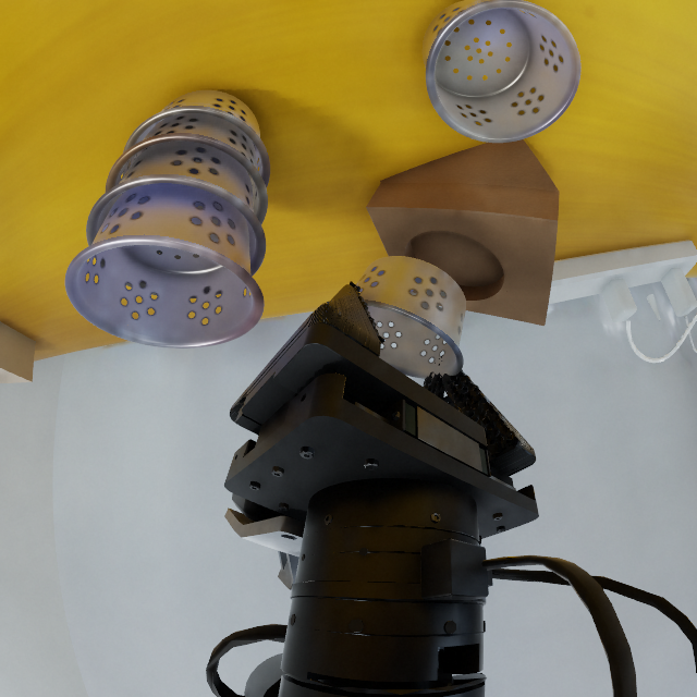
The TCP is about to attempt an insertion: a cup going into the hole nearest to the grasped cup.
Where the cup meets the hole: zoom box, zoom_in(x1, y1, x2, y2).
zoom_in(320, 150, 590, 420)
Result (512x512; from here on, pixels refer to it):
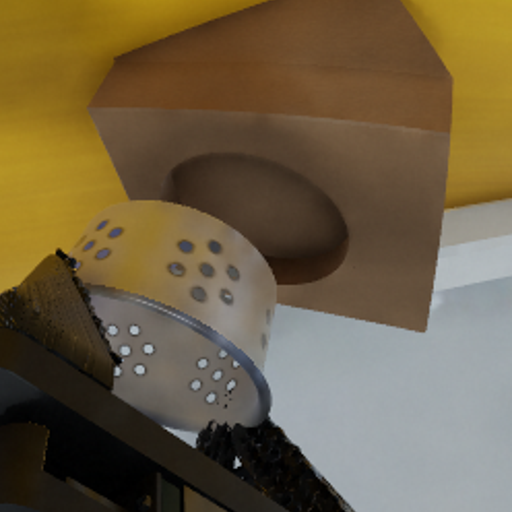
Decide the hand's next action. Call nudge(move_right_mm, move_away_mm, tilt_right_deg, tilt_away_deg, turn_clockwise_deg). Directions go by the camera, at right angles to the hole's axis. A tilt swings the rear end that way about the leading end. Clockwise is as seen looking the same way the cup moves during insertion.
nudge(16.4, 12.0, -1, 1, 0)
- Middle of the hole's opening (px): (252, 224)
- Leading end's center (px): (180, 266)
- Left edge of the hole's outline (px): (160, 189)
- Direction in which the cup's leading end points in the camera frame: [0.40, -0.85, 0.34]
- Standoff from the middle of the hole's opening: 34 mm
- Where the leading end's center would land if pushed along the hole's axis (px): (213, 185)
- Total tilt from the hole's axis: 1.6°
